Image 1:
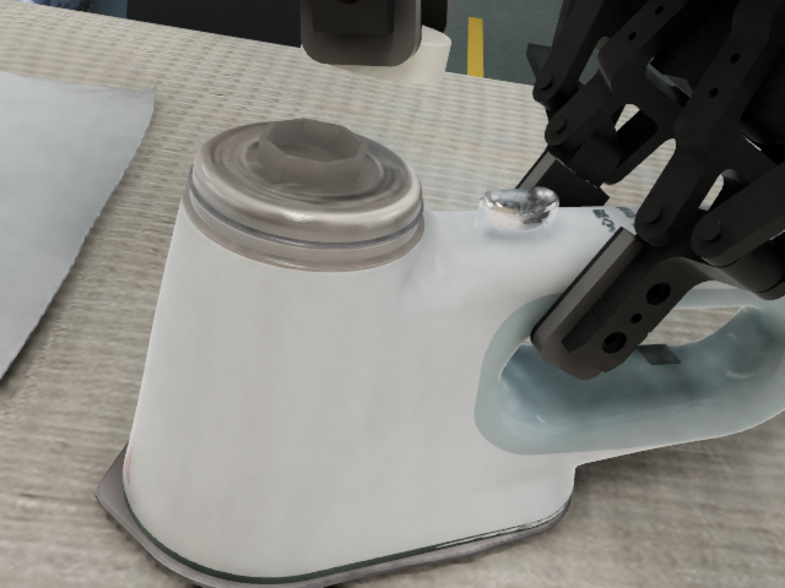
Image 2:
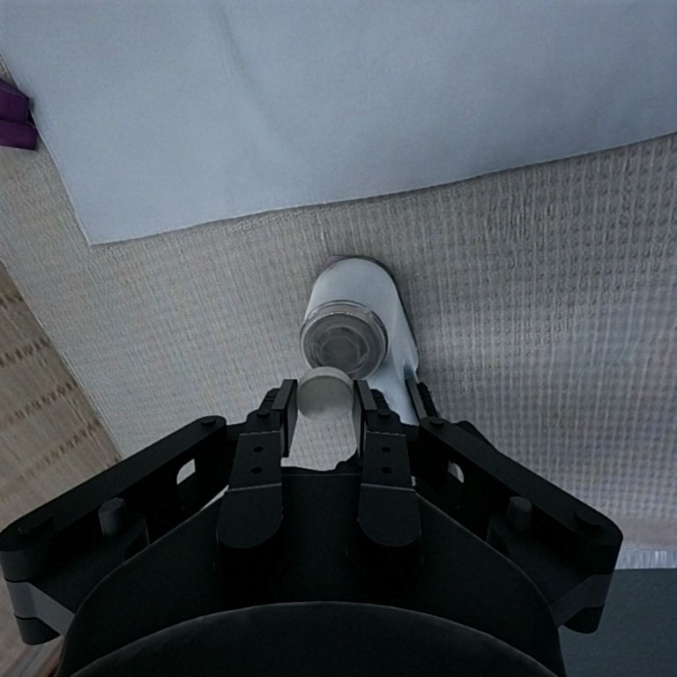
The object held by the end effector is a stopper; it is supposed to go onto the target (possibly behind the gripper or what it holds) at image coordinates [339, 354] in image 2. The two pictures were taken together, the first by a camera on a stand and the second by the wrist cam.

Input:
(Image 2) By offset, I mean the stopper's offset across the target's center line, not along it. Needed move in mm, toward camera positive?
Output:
11.9 mm

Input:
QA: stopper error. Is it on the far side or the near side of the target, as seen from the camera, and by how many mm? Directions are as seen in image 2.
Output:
Far side, 11.9 mm

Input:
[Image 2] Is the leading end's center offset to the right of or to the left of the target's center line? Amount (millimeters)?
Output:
left, 1.7 mm

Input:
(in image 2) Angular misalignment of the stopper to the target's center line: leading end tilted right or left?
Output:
left

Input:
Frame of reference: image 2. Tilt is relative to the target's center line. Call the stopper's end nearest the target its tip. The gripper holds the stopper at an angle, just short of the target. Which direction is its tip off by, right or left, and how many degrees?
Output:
Left, 10 degrees
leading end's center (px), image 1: (372, 62)
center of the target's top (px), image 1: (314, 140)
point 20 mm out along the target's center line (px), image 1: (326, 55)
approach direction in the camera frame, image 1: [-0.17, 0.84, 0.52]
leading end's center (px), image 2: (325, 391)
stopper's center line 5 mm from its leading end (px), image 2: (325, 396)
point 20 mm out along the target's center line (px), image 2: (334, 371)
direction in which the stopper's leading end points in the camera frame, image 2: [-0.03, -0.42, 0.91]
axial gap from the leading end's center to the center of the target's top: 22.5 mm
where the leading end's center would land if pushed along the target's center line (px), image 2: (331, 370)
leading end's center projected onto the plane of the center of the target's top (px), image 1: (356, 160)

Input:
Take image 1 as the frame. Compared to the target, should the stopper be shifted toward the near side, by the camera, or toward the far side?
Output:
Toward the far side, 6.9 mm.

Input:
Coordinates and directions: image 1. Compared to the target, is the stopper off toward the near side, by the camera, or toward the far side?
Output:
Toward the near side, 6.9 mm.
